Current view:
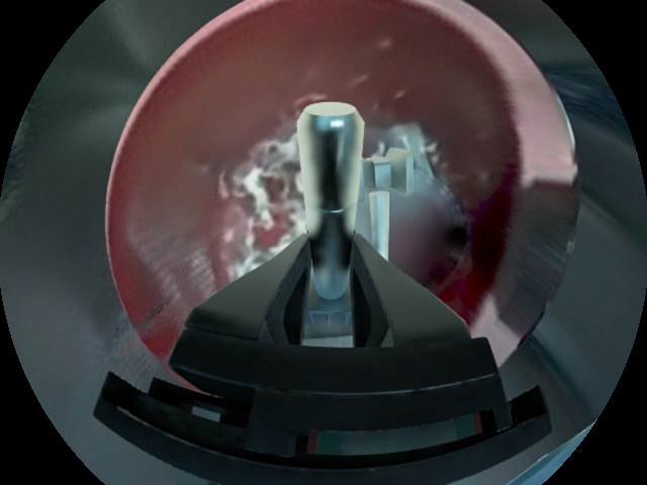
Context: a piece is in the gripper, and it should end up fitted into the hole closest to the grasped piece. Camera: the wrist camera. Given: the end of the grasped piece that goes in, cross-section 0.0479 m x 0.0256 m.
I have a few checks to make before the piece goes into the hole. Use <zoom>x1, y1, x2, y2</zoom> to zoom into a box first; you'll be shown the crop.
<zoom>230, 70, 570, 410</zoom>
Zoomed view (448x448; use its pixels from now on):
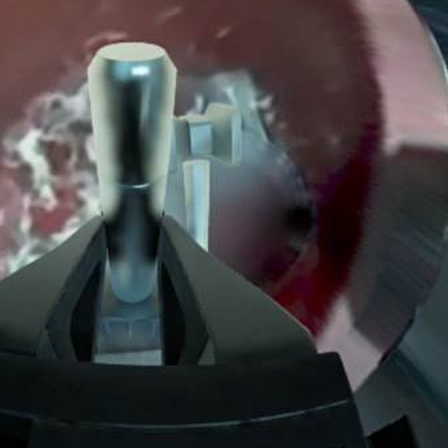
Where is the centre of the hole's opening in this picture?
(136, 328)
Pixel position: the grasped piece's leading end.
(132, 316)
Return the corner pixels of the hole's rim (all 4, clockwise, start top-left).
(93, 308), (175, 301), (182, 347), (95, 354)
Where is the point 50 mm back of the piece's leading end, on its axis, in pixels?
(132, 270)
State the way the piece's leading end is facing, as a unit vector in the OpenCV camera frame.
[0.02, 0.63, 0.78]
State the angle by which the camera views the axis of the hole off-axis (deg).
16°
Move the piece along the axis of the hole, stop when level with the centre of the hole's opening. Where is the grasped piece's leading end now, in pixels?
(131, 327)
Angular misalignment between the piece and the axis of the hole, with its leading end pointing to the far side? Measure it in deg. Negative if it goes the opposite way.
-3
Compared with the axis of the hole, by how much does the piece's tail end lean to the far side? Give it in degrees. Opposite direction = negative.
3
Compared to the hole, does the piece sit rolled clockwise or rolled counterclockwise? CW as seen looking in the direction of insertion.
clockwise
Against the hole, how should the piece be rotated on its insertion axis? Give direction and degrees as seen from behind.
Anticlockwise 9°
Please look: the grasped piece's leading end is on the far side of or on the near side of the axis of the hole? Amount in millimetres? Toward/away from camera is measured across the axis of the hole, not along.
0 mm
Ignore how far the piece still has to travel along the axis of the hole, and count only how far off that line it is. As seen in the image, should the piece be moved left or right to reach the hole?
Right
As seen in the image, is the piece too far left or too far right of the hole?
Too far left
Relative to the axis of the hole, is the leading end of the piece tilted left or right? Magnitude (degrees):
right, 1°
